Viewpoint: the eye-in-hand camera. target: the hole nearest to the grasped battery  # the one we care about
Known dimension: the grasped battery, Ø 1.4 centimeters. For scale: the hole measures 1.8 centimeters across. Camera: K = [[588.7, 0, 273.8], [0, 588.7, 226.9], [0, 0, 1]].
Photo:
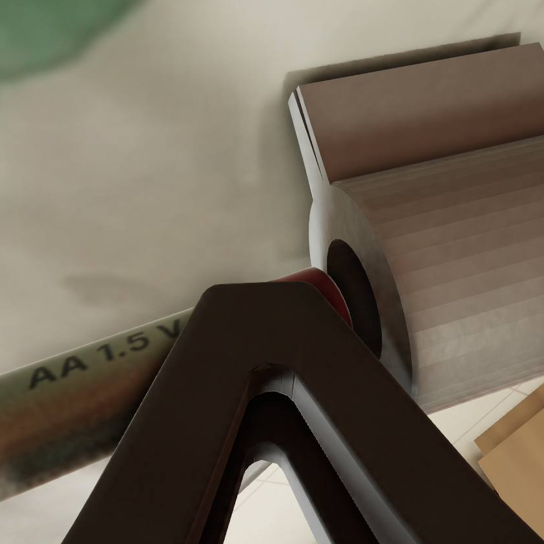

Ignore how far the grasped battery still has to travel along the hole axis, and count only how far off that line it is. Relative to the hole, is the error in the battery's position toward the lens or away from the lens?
Away from the lens
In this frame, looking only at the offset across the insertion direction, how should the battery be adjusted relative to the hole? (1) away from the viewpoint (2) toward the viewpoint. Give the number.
2
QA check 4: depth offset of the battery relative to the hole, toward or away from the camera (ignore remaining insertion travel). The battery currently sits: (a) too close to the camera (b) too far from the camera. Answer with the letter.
b
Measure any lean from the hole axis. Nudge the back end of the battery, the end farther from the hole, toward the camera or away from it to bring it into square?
Away from it
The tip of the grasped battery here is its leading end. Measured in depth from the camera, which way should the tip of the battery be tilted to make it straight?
Toward the camera
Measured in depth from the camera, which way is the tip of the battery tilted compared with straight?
Away from the camera
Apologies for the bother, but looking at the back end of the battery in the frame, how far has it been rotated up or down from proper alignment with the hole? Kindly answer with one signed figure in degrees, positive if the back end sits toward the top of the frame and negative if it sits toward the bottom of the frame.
-5°
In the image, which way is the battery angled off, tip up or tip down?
Tip up
